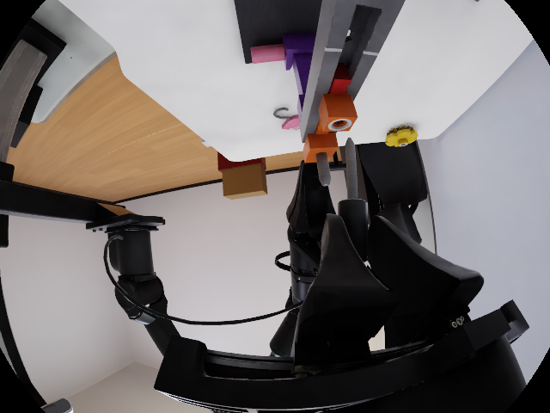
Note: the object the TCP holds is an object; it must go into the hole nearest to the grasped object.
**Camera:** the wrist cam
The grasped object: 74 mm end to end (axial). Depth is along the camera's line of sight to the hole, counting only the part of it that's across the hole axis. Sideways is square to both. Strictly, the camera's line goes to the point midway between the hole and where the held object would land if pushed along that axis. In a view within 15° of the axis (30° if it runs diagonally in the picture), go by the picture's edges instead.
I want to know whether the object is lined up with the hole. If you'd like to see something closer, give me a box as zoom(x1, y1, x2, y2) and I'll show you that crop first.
zoom(310, 100, 410, 200)
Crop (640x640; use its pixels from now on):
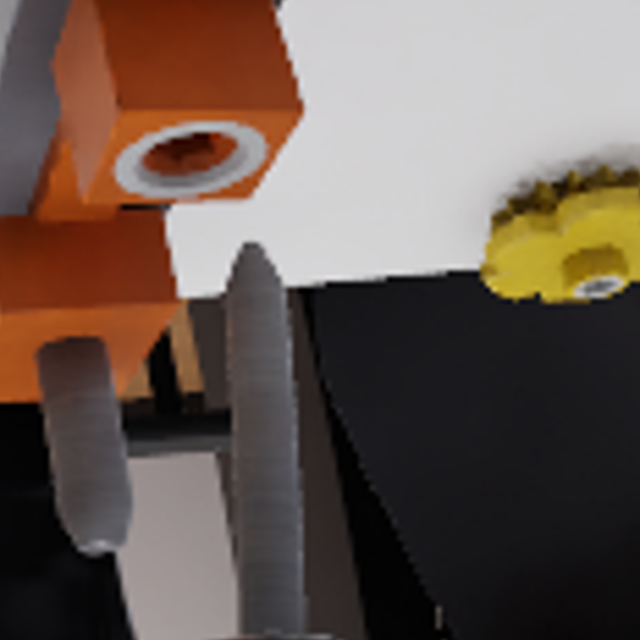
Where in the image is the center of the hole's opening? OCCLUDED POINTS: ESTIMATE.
(190, 161)
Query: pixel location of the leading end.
(251, 243)
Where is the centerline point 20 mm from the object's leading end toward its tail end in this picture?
(264, 436)
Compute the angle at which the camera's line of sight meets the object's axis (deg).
62°
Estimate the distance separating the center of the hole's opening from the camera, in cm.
13.4 cm
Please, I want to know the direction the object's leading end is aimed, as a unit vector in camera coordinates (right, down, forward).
[0.05, -0.99, 0.16]
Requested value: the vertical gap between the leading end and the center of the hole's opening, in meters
0.0069 m
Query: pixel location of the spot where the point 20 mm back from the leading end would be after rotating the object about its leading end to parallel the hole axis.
(293, 438)
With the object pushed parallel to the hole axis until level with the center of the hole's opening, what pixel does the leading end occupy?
(236, 181)
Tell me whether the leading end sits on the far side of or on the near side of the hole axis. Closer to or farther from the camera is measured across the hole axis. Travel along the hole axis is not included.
Far side
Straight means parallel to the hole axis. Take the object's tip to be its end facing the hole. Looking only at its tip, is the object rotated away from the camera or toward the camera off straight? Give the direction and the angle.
Away from the camera, 5°
